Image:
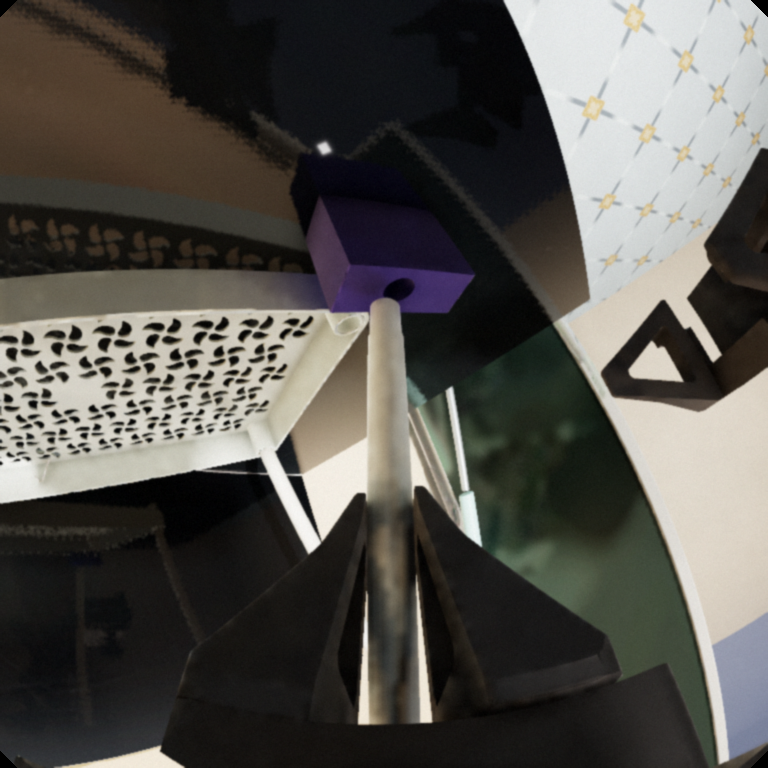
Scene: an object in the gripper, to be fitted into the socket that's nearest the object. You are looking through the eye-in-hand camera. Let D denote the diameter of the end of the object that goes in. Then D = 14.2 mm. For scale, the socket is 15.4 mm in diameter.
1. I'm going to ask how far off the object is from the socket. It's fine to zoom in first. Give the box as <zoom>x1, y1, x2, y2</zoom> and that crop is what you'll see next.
<zoom>330, 260, 500, 430</zoom>
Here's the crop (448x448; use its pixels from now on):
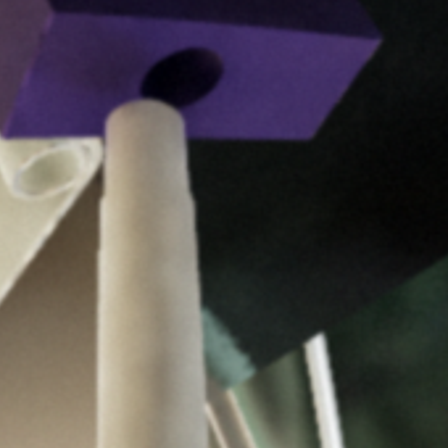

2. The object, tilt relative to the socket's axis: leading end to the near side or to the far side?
Far side

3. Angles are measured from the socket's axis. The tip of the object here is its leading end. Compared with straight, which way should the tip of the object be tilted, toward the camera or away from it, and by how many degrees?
Toward the camera, 9.8°

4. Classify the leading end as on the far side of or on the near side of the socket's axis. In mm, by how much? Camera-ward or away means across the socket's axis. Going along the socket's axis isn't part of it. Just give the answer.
Near side, 6.4 mm

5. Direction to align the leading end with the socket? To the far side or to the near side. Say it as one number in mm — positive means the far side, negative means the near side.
6.4

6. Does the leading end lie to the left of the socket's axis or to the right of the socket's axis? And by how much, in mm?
Left, 8.9 mm

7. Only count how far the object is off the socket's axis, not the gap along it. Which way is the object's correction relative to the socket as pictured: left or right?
Right
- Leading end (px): (144, 123)
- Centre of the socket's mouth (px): (182, 79)
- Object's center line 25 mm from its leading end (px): (148, 246)
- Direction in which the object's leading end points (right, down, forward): [-0.02, -0.86, 0.52]

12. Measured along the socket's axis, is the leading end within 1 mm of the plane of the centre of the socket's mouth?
No
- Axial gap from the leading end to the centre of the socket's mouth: 9.8 mm
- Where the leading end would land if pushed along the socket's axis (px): (125, 81)
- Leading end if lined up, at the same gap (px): (202, 120)
